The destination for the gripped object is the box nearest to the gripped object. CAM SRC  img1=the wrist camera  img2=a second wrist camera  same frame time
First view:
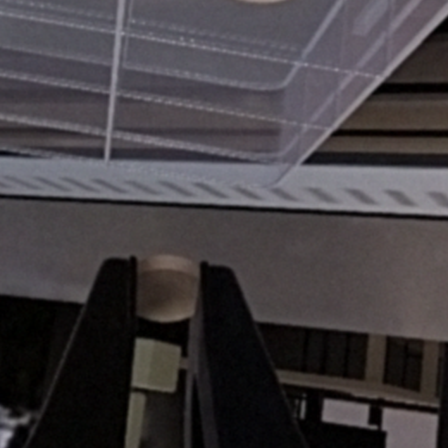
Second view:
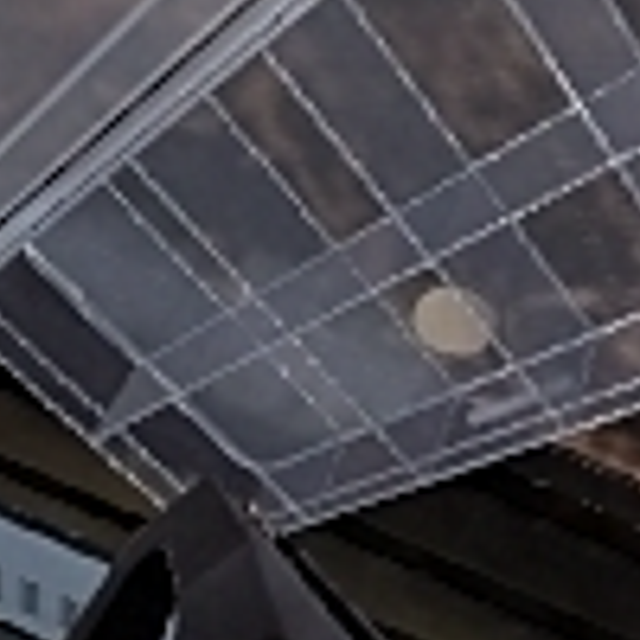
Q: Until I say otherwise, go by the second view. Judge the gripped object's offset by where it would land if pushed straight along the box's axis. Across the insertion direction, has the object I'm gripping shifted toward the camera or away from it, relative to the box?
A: It has shifted toward the camera.

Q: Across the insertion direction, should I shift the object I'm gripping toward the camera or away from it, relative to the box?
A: I should shift it away from the camera.

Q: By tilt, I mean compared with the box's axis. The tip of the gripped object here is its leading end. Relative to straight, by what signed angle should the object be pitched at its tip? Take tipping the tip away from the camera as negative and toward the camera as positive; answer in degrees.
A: +28°

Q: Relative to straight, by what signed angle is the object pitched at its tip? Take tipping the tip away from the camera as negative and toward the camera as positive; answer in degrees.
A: -28°

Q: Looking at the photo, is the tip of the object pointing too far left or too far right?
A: It's pointing too far left.

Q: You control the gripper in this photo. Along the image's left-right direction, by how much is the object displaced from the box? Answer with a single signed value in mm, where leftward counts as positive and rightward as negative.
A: +3.7 mm

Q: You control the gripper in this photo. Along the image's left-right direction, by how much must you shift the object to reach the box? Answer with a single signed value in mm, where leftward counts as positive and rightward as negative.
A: -3.7 mm
